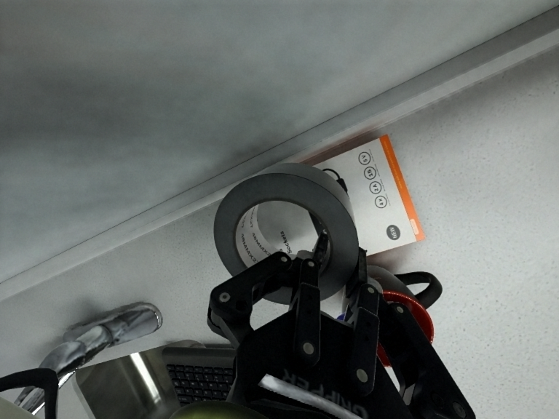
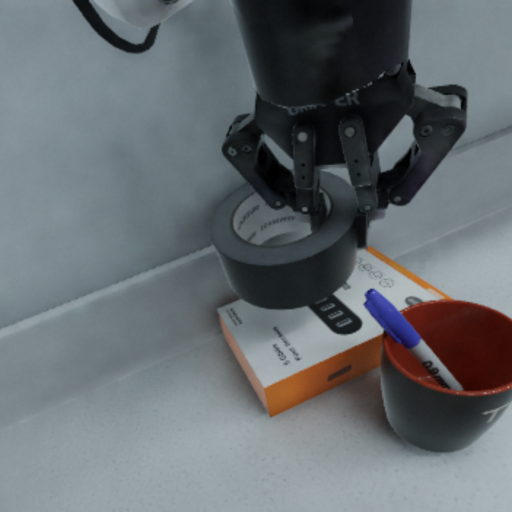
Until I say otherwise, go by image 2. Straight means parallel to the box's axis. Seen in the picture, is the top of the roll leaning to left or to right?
left
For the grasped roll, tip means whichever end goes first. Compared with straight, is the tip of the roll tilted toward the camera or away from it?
The tip is tilted 11.2° away from the camera.
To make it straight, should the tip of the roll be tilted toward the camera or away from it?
The tip should be tilted 11.2° toward the camera.
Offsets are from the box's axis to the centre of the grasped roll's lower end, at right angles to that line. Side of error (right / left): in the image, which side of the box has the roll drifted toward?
Left
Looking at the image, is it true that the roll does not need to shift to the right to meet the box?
No
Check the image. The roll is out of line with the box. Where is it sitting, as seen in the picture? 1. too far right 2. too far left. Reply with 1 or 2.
2
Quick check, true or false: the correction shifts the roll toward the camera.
True
